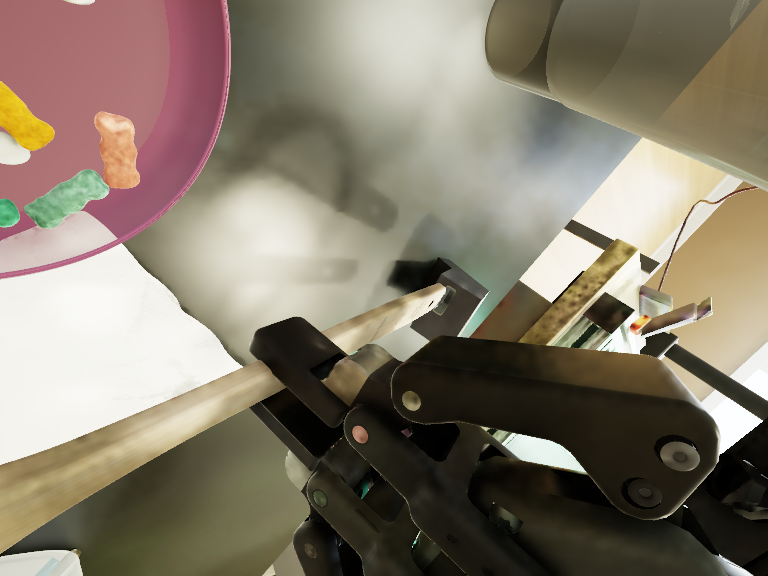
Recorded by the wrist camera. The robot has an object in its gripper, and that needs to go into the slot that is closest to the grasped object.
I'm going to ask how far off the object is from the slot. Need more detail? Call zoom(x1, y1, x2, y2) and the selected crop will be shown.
zoom(370, 240, 470, 340)
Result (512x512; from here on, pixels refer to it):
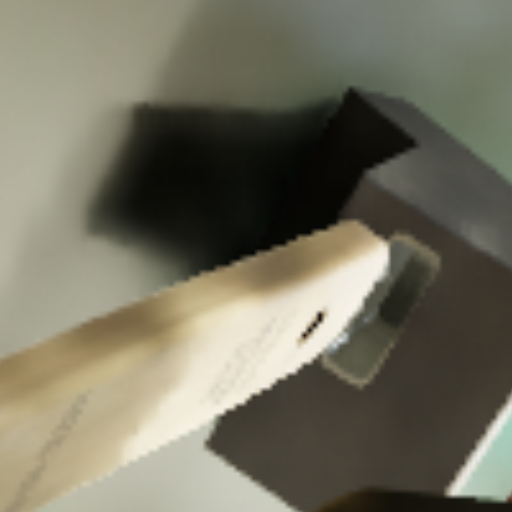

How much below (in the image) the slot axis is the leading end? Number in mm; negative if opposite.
-8.5

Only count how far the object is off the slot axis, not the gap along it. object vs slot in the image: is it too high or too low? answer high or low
high

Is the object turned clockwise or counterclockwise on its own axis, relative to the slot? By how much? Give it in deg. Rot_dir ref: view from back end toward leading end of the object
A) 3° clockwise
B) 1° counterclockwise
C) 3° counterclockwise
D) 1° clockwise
A

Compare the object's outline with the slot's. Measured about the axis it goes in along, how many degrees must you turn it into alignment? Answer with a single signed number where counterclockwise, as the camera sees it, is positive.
+3 degrees
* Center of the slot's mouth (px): (379, 311)
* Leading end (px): (347, 281)
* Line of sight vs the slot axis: 19°
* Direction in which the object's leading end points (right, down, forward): [0.47, -0.16, 0.87]
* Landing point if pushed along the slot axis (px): (385, 255)
